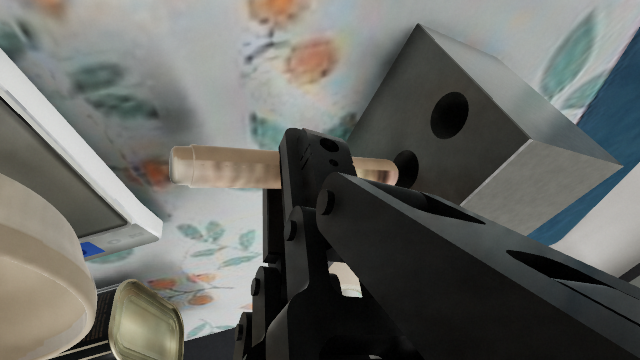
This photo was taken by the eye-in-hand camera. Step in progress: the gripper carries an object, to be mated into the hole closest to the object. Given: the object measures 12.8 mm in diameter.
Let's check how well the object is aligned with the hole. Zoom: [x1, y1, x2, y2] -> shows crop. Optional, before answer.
[340, 100, 450, 210]
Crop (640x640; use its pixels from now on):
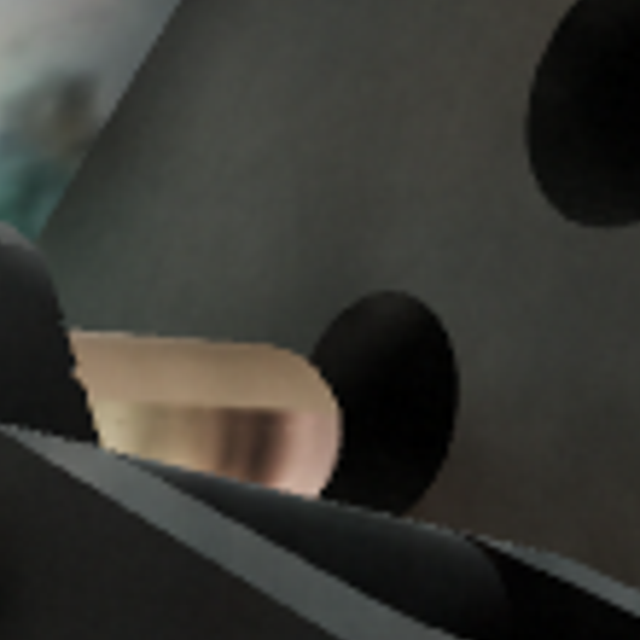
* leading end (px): (303, 436)
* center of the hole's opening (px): (371, 410)
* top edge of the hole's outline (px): (393, 290)
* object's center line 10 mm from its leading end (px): (199, 431)
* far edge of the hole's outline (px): (296, 398)
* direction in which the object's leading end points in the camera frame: [0.85, 0.03, 0.53]
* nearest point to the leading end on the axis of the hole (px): (341, 405)
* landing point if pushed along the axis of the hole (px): (333, 441)
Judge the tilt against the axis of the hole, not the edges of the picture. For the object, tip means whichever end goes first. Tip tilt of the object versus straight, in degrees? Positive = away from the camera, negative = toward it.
+6°
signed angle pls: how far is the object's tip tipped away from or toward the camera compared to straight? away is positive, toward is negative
+6°
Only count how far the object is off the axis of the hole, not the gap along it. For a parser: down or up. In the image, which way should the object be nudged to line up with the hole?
up
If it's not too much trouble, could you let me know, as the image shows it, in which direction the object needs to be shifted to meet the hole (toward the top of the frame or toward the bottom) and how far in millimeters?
Toward the top of the frame, 2.7 mm
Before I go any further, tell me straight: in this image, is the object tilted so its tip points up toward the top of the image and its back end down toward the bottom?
Yes
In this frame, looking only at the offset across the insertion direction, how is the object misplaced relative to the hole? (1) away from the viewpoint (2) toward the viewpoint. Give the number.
1
